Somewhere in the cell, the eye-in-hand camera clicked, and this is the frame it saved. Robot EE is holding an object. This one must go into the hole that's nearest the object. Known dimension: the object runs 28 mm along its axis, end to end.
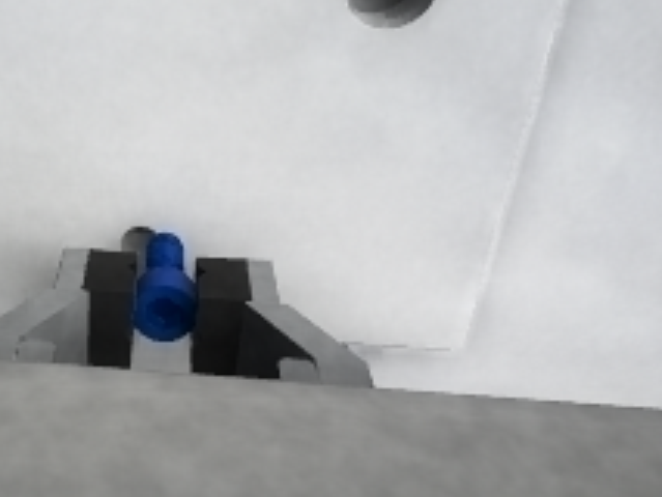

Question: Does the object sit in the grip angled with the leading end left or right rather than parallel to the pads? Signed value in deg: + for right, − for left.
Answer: 0
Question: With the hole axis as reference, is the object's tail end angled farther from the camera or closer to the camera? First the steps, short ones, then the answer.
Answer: If it were straight, the object would be seen about 29° from end-on
It's seen about 26° from end-on
Its tail end leans 29 - 26 = 3° closer to the camera, so its leading end points farther from the camera
Answer: closer
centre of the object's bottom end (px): [165, 249]
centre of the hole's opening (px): [140, 245]
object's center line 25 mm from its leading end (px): [164, 306]
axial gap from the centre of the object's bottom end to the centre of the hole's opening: 1.6 mm
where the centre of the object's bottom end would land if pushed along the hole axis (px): [165, 245]
